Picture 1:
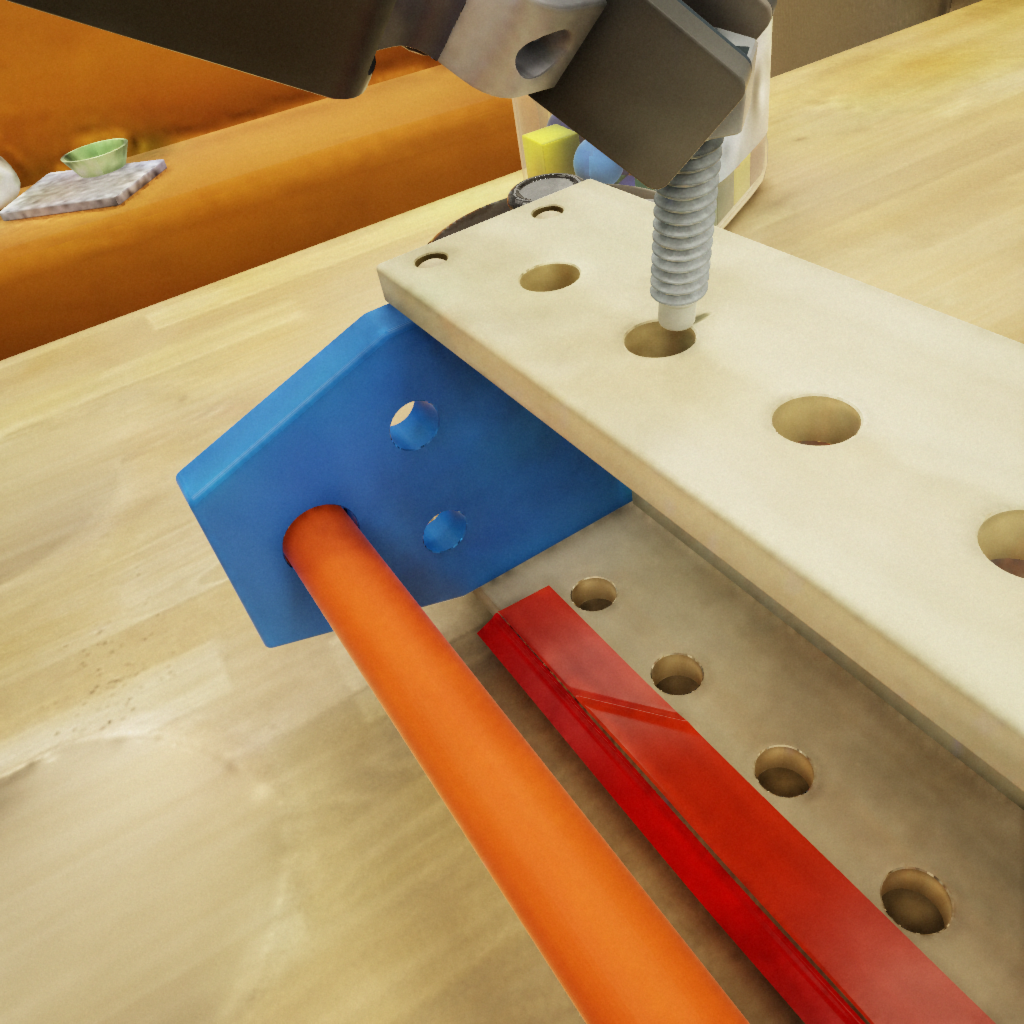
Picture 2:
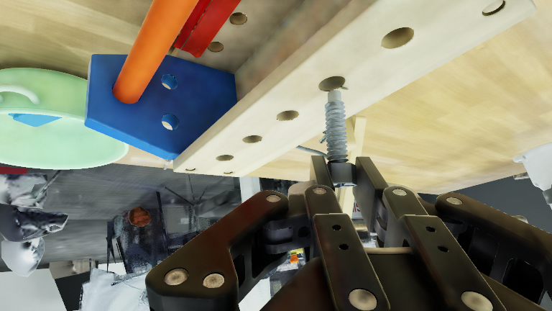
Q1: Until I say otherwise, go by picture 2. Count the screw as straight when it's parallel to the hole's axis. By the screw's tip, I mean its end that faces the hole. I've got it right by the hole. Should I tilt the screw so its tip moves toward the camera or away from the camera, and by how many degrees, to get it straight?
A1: Tip away from the camera, 4.8°
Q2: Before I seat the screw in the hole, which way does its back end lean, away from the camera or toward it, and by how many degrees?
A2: Away from the camera, by 4.8 degrees.
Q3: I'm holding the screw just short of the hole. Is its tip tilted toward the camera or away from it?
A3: Toward the camera.
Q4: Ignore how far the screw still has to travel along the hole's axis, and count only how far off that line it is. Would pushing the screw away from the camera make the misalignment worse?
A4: Yes
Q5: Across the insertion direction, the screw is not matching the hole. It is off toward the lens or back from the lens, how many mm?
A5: Back from the lens, 3.4 mm.
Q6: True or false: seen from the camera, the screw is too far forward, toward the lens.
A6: False
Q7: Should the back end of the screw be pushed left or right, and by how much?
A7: Right, 8.3°
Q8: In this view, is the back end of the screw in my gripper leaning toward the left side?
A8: Yes
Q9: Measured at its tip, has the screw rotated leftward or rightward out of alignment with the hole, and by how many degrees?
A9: Rightward, 8.3°
